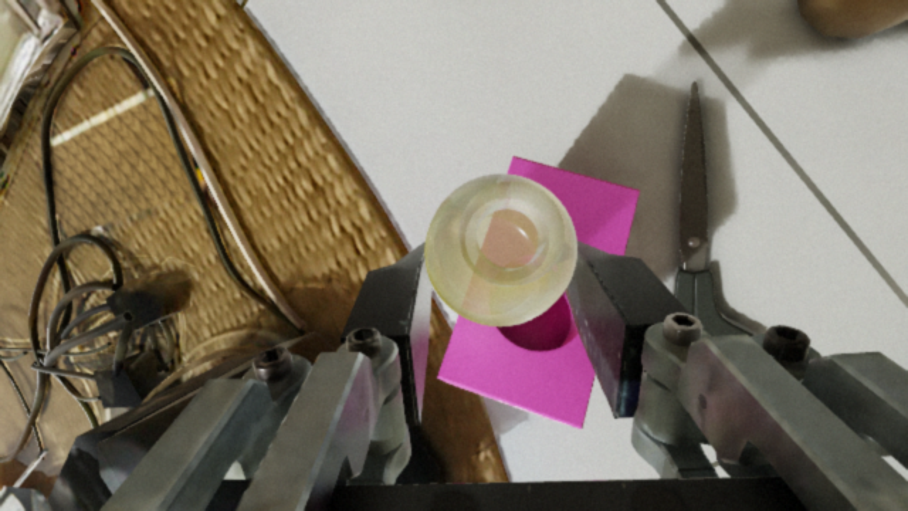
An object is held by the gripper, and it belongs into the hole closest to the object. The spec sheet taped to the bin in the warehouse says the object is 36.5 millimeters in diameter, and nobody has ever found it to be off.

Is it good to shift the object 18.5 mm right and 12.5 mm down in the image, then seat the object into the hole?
No. Tilt the object's rear end 13 deg up in the image, pivoting on its leading end. Then make that move, and guide it straight in.
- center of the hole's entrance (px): [538, 301]
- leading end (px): [488, 266]
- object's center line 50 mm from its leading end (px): [496, 254]
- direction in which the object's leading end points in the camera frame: [0.04, 0.08, 1.00]
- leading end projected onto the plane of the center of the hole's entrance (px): [488, 270]
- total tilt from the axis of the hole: 13 deg
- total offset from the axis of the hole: 22.4 mm
